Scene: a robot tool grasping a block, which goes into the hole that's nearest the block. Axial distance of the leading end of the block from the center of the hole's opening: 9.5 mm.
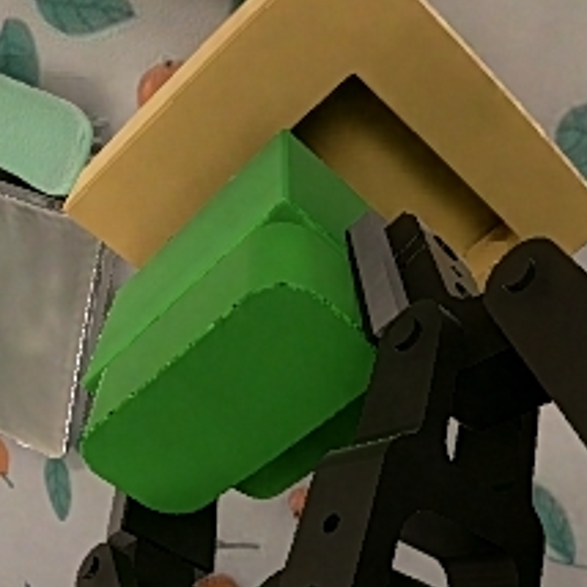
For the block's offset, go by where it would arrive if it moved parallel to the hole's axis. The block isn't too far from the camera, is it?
Yes, it is.

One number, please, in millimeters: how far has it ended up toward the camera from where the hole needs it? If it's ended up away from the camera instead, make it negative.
-7.3 mm

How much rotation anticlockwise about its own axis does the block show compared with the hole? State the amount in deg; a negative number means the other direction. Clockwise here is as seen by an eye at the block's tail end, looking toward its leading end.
1

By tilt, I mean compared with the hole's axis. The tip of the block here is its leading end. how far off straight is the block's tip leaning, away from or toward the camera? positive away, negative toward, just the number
+7°

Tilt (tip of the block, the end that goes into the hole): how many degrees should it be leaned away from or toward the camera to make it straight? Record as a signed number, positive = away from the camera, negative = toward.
-7°
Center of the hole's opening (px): (347, 244)
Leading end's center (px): (288, 293)
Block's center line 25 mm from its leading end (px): (289, 352)
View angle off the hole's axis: 35 degrees
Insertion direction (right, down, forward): [0.01, -0.43, 0.90]
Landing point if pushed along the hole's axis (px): (288, 270)
